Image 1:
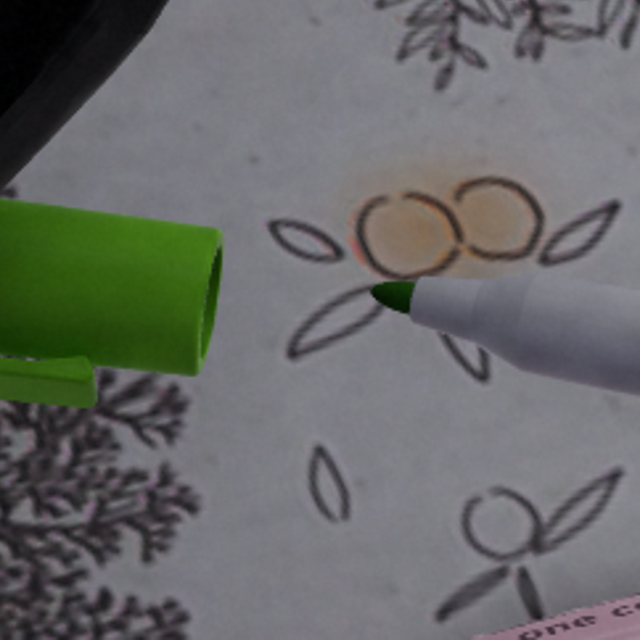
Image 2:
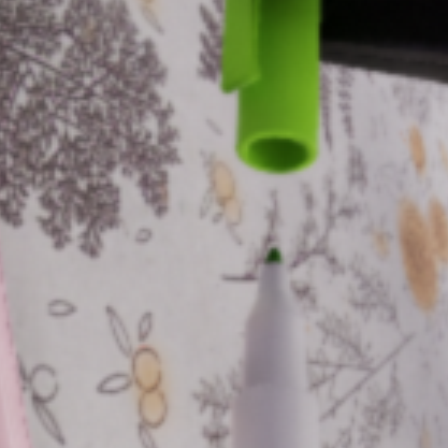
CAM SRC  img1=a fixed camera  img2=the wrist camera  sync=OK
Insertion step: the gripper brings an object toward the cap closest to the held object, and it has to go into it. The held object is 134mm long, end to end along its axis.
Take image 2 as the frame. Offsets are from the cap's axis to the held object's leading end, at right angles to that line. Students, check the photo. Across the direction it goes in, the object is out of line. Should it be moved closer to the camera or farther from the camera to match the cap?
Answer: Closer

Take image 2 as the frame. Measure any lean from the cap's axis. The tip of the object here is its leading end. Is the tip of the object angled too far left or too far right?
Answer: Too far left

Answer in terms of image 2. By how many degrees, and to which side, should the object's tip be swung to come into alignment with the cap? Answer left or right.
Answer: 2 degrees, right

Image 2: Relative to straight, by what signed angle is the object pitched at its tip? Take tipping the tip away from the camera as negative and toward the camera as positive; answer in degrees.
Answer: -12°
